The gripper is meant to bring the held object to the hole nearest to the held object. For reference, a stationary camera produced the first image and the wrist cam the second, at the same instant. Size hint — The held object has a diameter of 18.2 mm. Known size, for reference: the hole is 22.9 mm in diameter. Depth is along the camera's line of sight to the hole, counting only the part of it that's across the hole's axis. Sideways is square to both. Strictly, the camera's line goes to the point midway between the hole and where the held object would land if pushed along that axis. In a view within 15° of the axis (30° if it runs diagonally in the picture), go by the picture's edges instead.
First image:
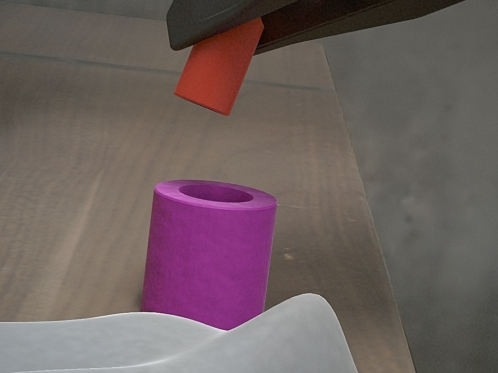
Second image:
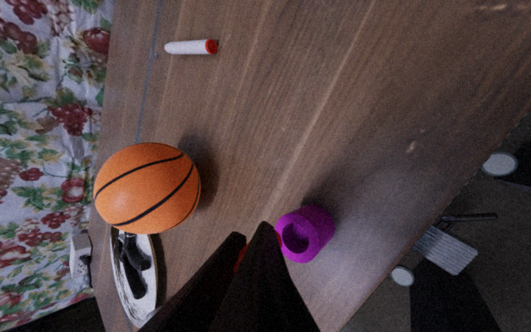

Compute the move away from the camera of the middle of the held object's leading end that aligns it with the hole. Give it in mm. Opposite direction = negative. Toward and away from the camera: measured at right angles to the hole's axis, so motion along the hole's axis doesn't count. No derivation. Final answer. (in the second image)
-0.8
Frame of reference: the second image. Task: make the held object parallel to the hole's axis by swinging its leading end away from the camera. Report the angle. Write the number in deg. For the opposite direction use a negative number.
-15
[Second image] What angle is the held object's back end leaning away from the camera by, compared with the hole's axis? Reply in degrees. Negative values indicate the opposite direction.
-15
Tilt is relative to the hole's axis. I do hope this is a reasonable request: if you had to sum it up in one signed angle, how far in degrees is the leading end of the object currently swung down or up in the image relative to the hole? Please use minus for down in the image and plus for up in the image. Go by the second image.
+11°
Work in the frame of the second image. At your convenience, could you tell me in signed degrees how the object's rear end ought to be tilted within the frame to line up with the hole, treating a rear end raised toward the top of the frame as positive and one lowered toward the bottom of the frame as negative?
+11°
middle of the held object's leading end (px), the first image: (200, 105)
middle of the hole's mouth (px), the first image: (216, 193)
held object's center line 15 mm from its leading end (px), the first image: (219, 59)
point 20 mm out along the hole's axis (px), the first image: (223, 128)
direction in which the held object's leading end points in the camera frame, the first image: [-0.38, 0.93, 0.02]
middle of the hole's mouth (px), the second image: (294, 238)
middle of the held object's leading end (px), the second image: (269, 240)
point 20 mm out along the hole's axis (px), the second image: (280, 248)
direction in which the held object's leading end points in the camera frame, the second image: [0.31, -0.01, 0.95]
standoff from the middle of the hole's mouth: 25.8 mm
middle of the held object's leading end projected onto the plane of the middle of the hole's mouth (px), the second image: (288, 229)
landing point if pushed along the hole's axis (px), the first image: (191, 189)
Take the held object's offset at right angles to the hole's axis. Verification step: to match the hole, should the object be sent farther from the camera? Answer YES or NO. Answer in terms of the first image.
NO
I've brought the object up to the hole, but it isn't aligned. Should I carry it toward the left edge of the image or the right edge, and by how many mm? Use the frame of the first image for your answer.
The right edge, 7.6 mm
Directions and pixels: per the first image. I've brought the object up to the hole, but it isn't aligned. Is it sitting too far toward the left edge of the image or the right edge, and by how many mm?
The left edge, 7.6 mm
